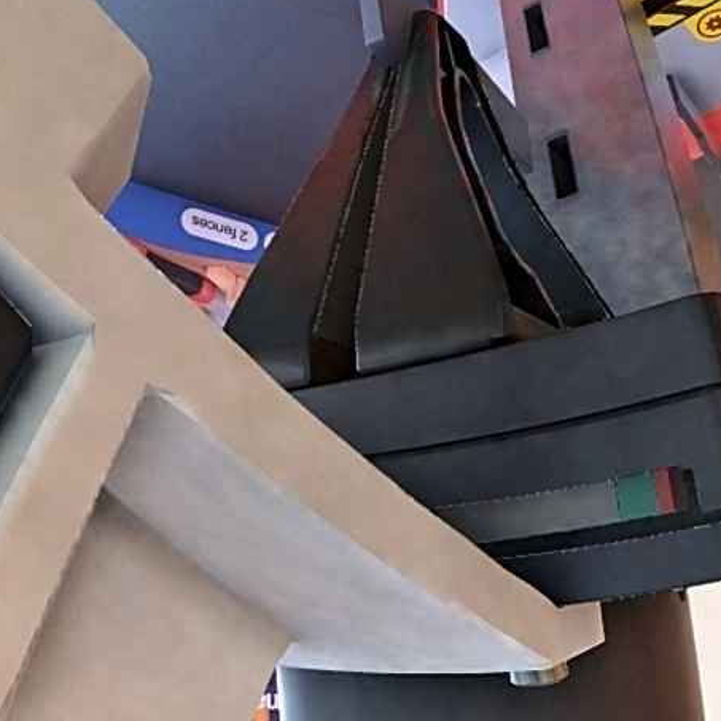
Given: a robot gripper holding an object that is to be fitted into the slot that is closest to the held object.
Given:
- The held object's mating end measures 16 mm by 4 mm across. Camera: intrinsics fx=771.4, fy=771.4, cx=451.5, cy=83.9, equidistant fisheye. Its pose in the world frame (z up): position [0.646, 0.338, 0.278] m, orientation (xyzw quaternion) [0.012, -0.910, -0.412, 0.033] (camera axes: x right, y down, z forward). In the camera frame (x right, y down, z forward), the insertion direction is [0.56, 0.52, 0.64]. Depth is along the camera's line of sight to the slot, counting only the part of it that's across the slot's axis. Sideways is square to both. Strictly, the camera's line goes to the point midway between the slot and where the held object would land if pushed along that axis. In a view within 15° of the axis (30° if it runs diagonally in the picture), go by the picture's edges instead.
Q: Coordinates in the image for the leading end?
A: [523, 149]
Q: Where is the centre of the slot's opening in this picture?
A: [562, 166]
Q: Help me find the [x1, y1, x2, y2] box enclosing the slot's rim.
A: [547, 133, 577, 200]
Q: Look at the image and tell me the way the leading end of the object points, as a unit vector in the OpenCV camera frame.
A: [0.49, 0.53, 0.69]
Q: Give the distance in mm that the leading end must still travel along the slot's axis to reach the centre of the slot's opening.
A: 11.6 mm
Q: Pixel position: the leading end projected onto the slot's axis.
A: [538, 143]
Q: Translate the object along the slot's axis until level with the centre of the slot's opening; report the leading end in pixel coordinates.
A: [547, 171]
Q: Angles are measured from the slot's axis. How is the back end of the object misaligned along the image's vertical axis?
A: Tilted up
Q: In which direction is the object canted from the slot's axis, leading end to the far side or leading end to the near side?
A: Far side
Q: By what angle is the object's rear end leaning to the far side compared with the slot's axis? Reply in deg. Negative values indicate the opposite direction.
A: -4
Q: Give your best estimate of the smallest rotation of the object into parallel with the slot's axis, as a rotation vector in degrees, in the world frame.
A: [1, 1, 5]
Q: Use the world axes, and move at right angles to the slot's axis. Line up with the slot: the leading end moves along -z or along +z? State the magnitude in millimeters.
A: 0.3 mm +z
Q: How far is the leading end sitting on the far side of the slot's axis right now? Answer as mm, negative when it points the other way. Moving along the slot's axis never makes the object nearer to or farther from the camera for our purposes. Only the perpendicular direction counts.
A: 2.2
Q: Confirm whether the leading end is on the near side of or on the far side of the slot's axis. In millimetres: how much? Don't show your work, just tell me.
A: 2.2 mm to the far side
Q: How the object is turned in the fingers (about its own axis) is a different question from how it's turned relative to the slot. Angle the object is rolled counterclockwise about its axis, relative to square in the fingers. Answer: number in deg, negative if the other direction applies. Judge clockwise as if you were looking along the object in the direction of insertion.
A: 1
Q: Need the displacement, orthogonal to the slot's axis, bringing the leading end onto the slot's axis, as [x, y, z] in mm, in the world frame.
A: [-3.2, -2.4, 0.3]
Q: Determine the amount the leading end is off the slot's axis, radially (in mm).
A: 4.0
